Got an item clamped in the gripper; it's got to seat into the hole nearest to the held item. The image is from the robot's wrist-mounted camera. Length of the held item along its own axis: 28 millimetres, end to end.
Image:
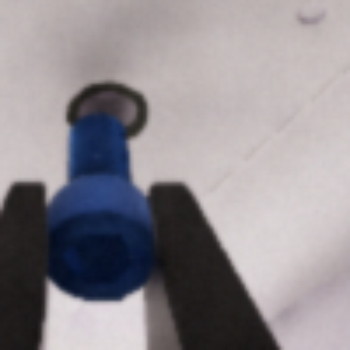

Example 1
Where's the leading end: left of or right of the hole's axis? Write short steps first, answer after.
Leading end at (97, 137), hole at (107, 114)
Gap along the axis ≈ 8.7 mm
Pushed straight in, it lands at (97, 95)
Its miss has a component of 9.8 px left
Scale that way ≈ 6.78 px/mm
Offset = 9.8 / 6.78 = 1.4 mm
Answer: left

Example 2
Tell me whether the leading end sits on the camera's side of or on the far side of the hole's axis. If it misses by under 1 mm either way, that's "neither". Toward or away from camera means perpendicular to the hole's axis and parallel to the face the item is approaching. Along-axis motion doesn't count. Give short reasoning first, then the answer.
Leading end at (97, 137), hole at (107, 114)
Gap along the axis ≈ 8.7 mm
Pushed straight in, it lands at (97, 95)
Its miss has a component of 19.2 px towards the camera
Scale that way ≈ 5.0 px/mm
Offset = 19.2 / 5.0 = 3.8 mm
Answer: camera's side

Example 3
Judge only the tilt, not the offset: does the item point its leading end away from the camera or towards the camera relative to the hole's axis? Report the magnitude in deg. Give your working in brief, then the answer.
Leading end at (97, 137)
20 mm back along its center line: (99, 218)
If it were straight, that would be at (99, 252)
The difference has a component of 28.8 px towards the camera
At about 5.15 px/mm, that's 28.8 / 5.15 = 5.6 mm
Its rear end leans asin(5.6 / 20) = 16° that way, so its leading end points away from the camera
Answer: away, 16 degrees
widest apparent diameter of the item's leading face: 59 px
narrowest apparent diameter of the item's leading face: 51 px
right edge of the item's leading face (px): (127, 136)
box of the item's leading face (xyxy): [68, 111, 127, 162]
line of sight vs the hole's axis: 43 degrees
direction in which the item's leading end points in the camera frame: [0.06, -0.53, 0.85]
